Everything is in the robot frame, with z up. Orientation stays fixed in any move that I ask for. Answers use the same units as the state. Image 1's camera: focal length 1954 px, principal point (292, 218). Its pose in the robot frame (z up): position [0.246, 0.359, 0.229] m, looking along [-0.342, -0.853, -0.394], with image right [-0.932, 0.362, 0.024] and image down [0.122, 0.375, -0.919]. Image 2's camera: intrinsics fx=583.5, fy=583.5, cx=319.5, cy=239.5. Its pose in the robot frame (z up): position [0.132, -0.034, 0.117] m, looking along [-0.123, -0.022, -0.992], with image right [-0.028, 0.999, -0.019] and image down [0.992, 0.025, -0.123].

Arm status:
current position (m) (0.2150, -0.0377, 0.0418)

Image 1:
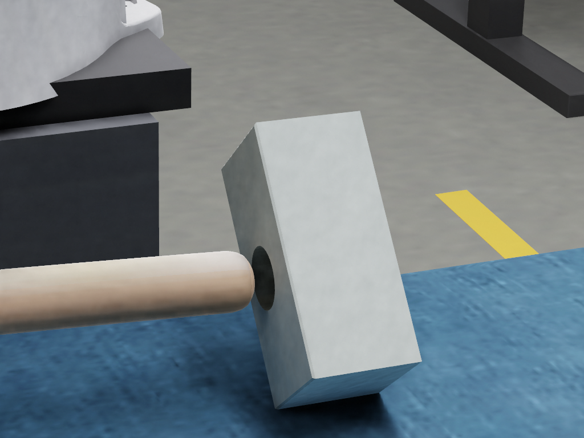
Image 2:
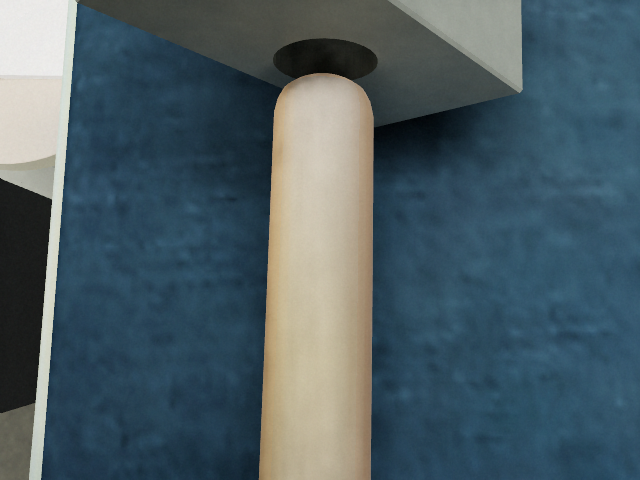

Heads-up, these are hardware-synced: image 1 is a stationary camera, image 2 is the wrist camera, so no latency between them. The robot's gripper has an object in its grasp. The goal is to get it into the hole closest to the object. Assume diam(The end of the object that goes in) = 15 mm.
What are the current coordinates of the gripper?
(0.2150, -0.0377, 0.0418)
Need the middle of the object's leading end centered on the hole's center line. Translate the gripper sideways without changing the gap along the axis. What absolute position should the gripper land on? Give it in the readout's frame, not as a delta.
(0.2150, -0.0377, 0.0418)
